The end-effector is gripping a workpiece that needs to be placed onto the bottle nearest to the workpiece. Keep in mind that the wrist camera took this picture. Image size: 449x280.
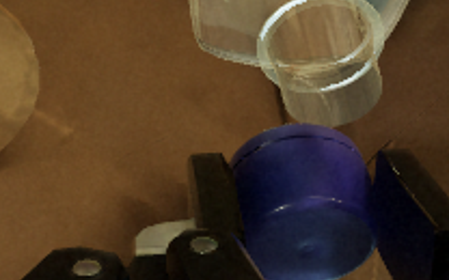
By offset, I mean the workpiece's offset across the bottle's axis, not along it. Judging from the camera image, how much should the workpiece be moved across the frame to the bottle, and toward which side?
12.4 mm toward the right

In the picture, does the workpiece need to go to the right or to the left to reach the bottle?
It needs to go to the right.

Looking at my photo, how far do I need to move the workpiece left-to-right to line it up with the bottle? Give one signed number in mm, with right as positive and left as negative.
+12.4 mm
